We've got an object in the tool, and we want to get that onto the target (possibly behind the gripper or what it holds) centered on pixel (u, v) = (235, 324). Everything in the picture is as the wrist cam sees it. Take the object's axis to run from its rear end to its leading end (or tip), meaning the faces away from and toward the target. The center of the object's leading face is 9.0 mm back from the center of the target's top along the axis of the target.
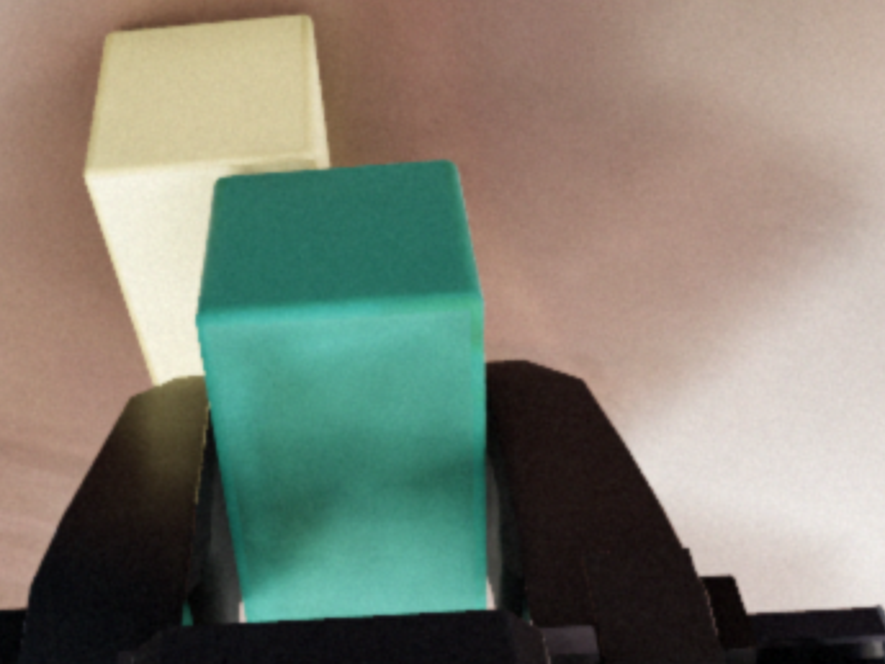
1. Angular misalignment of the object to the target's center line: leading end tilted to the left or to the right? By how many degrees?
1 degree right

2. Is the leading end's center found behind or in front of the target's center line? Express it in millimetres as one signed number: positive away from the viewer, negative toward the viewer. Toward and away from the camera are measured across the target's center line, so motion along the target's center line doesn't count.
-2.7

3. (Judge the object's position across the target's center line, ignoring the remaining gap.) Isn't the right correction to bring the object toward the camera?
No

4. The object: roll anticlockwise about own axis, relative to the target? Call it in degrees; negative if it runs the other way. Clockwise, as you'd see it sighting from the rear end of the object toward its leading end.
-1

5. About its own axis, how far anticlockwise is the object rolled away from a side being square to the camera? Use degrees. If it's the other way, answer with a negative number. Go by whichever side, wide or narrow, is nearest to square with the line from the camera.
2

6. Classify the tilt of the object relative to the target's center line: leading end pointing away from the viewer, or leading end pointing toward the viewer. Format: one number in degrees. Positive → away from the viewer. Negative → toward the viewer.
14

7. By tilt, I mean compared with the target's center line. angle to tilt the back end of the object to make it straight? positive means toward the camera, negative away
-14°

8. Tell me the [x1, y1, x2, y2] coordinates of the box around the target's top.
[78, 152, 358, 455]

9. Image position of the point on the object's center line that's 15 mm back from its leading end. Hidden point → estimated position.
(354,442)

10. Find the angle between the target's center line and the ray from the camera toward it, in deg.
51

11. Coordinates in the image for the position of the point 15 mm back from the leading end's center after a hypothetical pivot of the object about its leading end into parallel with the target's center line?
(354,461)

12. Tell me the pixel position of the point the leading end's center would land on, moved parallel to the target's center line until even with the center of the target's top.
(349,312)

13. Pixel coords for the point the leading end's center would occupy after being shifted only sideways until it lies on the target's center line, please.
(233,377)
